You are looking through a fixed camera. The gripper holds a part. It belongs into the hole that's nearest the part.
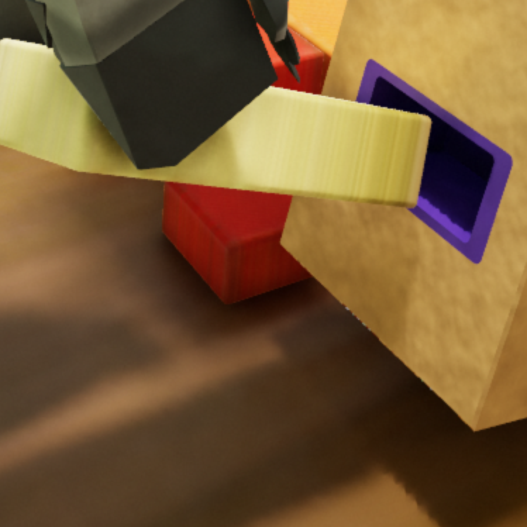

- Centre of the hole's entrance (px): (420, 156)
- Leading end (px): (365, 149)
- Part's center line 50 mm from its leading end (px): (97, 109)
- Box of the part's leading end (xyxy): [301, 94, 435, 210]
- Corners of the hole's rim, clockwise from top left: (377, 74), (495, 157), (467, 245), (354, 154)
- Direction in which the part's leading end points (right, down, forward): [0.74, 0.19, 0.65]
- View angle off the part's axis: 48°
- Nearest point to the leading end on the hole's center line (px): (393, 158)
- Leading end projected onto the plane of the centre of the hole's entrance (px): (392, 147)
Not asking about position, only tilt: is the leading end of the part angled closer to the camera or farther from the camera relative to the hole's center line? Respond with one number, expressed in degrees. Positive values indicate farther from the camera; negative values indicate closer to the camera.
3
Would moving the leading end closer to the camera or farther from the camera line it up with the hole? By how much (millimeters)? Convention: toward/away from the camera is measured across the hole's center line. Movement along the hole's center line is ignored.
Closer, 6.9 mm
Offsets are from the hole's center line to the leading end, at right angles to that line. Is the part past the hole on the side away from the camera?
Yes
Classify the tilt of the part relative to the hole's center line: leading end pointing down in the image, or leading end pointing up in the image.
Down
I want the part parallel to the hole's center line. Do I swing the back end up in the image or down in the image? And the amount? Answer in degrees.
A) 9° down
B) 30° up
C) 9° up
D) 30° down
A
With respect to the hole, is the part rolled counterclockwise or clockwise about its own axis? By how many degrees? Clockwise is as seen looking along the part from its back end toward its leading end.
Counterclockwise, 19°
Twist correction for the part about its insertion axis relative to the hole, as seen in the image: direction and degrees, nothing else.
clockwise 19°
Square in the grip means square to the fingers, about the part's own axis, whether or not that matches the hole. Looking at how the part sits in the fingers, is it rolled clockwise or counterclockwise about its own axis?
Counterclockwise
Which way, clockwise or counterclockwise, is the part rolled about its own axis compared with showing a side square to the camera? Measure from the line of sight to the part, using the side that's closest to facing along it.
Clockwise
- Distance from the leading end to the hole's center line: 7.1 mm
